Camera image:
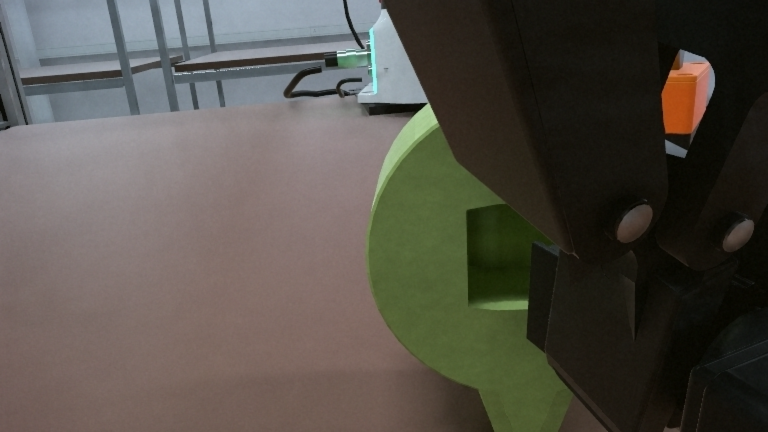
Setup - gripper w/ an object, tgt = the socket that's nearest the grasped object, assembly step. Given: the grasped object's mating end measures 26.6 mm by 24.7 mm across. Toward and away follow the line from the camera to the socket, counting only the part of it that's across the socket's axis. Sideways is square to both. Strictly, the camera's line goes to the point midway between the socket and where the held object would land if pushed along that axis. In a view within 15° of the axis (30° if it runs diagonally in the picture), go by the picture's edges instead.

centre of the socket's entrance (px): (529, 257)
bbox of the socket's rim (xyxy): [466, 199, 595, 311]
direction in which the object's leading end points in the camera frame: [-0.41, -0.32, 0.85]

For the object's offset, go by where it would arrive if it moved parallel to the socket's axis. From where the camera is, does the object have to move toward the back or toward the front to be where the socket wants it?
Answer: front

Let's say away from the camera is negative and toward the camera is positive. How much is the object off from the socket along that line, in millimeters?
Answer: -5 mm
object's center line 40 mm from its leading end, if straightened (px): (647, 389)
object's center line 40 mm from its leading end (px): (754, 382)

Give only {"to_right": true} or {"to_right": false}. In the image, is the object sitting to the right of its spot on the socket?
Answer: {"to_right": true}

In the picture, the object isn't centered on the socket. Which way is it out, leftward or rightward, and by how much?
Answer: Rightward, 7 mm
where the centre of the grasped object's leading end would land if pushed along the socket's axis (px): (567, 259)
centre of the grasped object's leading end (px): (578, 277)
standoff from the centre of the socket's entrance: 10 mm

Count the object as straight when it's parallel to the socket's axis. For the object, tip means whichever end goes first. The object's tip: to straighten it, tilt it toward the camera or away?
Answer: Away, by 16°.

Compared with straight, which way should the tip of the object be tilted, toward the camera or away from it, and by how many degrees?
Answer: Away from the camera, 16°
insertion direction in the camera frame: [0.05, -0.32, 0.94]

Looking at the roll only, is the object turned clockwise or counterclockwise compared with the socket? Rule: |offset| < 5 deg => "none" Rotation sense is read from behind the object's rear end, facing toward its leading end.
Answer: none
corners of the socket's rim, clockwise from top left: (466, 205), (595, 199), (589, 307), (468, 311)

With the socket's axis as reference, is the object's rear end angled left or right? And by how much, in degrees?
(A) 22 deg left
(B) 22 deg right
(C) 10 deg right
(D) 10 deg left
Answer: B

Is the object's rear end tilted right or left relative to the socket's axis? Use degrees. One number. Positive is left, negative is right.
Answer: -22
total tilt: 27 deg
